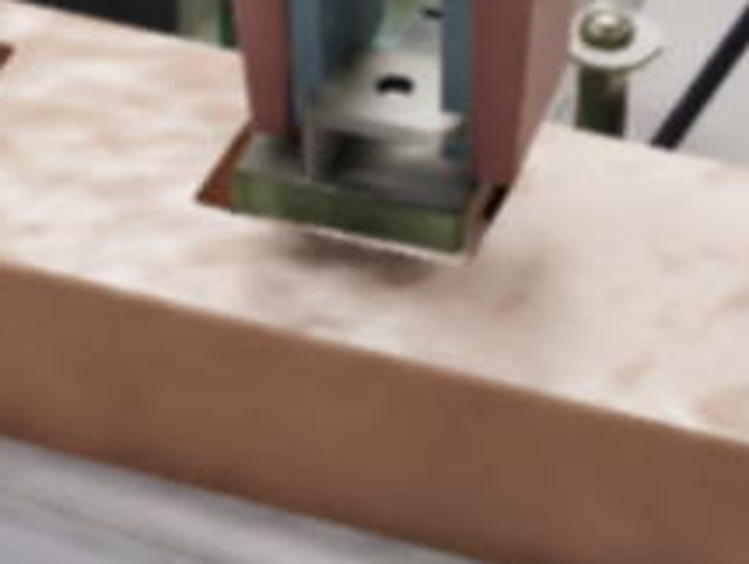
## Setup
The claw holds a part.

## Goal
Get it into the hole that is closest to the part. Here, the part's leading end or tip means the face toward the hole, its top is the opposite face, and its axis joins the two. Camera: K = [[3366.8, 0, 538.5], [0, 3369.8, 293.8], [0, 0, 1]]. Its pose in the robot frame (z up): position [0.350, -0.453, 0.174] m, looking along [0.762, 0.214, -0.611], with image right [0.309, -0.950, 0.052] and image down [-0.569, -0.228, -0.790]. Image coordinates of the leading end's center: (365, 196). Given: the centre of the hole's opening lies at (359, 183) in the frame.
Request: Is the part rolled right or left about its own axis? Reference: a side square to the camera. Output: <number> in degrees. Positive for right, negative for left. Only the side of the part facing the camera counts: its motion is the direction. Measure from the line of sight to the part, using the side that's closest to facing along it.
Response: -17
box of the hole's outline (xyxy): [189, 102, 525, 268]
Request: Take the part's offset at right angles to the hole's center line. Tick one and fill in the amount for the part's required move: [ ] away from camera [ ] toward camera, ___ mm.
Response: Away from camera, 9 mm
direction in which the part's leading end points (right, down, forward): [-0.05, 0.80, 0.60]
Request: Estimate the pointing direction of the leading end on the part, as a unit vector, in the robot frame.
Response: [-0.01, -0.01, -1.00]
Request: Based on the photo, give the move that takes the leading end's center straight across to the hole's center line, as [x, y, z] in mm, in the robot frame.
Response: [8.0, 3.4, 0.0]
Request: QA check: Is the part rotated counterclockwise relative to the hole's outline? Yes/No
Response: Yes
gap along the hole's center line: 5 mm
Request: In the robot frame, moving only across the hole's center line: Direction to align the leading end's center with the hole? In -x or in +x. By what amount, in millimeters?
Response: 8 mm +x
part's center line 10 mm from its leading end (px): (366, 112)
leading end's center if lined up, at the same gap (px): (360, 145)
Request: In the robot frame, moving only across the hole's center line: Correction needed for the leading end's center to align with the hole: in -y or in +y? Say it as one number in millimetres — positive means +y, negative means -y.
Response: 3
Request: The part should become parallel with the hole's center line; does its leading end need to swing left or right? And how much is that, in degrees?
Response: 0°
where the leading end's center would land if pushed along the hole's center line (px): (364, 234)
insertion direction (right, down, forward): [-0.05, 0.79, 0.61]
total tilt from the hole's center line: 1°
